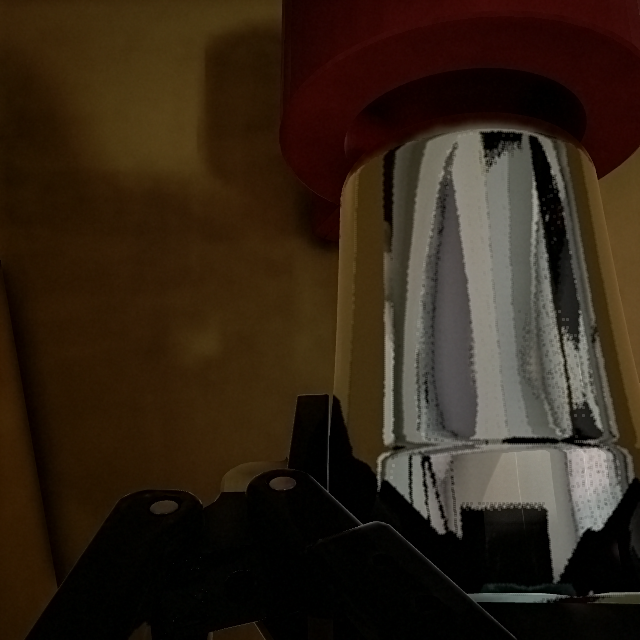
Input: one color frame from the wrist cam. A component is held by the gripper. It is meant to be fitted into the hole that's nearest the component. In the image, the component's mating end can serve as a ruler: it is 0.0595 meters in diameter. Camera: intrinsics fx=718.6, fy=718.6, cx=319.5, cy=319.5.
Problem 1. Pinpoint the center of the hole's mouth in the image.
(461, 143)

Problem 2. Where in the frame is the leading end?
(462, 173)

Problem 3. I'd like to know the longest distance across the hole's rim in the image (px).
244

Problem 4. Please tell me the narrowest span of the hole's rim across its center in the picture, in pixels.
127

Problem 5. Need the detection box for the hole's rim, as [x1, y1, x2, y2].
[344, 68, 586, 198]

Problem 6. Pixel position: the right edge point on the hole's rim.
(585, 129)

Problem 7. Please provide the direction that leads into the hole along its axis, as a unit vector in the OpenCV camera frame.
[0.00, -0.95, 0.31]

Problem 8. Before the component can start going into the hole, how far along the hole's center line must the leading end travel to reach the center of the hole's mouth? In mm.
14 mm

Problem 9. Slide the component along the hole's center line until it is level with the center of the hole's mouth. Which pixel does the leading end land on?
(458, 121)

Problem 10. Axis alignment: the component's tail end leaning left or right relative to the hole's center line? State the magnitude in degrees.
1° right

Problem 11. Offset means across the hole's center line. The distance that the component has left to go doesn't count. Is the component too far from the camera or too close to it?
Too close to the camera, by 10 mm.

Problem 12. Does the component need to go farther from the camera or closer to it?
Farther from the camera, by 10 mm.

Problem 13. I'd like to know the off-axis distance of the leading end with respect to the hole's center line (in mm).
10
